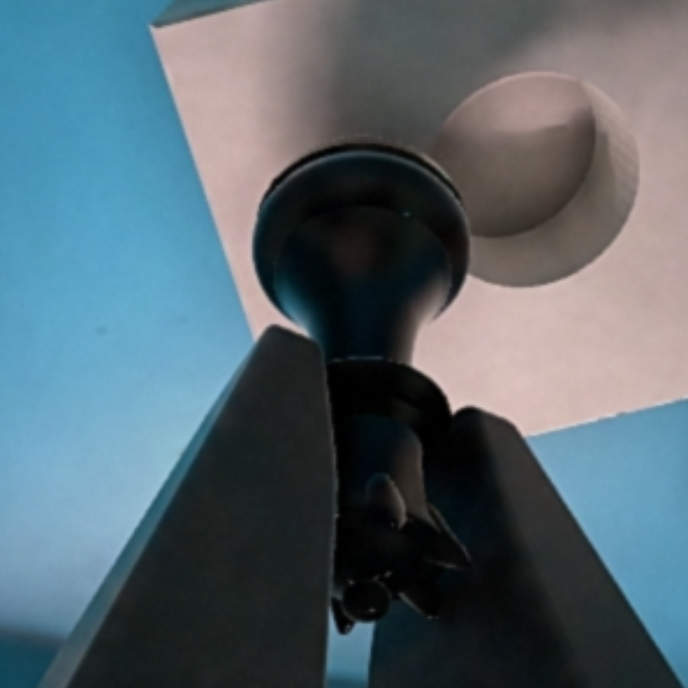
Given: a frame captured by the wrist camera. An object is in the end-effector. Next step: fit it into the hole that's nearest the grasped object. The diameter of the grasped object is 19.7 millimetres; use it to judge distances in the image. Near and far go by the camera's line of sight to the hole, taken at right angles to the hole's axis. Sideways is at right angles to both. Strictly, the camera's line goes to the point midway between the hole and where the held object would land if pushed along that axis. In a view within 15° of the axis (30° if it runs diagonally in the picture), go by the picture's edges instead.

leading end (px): (361,222)
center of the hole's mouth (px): (531,185)
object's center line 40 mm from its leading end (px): (366,599)
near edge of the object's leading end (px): (310,142)
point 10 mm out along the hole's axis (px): (554,215)
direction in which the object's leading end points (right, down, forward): [-0.02, -0.70, 0.71]
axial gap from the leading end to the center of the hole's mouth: 12.0 mm
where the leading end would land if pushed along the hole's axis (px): (354,185)
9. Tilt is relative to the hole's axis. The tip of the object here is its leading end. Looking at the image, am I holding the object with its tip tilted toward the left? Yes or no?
No
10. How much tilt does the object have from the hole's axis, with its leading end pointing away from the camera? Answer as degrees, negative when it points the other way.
-14
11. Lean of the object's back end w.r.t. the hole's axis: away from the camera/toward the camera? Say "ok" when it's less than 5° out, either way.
away
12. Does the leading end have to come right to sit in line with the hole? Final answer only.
yes
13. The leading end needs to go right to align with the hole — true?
yes
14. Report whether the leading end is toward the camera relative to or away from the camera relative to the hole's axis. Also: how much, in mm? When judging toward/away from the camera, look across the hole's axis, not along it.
toward, 8.9 mm
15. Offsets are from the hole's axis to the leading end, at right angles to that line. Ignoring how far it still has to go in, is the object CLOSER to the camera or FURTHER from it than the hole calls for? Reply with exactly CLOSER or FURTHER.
CLOSER
